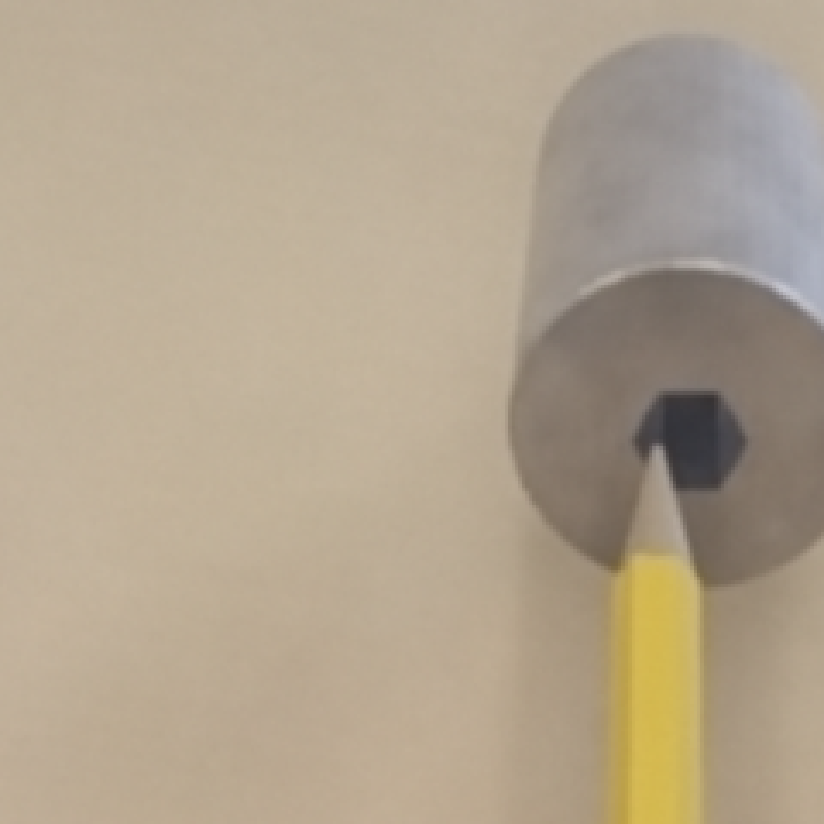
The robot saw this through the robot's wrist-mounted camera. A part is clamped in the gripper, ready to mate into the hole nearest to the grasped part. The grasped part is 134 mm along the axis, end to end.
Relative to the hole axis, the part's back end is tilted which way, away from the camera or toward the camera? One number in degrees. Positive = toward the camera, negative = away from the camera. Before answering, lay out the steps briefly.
If it were straight, the part would be seen about 33° from end-on
It's seen about 45° from end-on
Its back end leans 45 - 33 = 12° away from the camera, so its leading end points toward the camera
=> -12
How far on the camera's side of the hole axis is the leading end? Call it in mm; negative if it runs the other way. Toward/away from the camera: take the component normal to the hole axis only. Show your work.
Leading end at x=657, y=448, hole at x=690, y=442
Gap along the axis ≈ 12.2 mm
Pushed straight in, it lands at x=658, y=378
Its miss has a component of 63.0 px toward the camera
Scale that way ≈ 9.01 px/mm
Offset = 63.0 / 9.01 = 7.0 mm
=> 7.0
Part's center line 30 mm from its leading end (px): x=655, y=706
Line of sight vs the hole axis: 32 degrees
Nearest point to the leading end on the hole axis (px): x=690, y=512
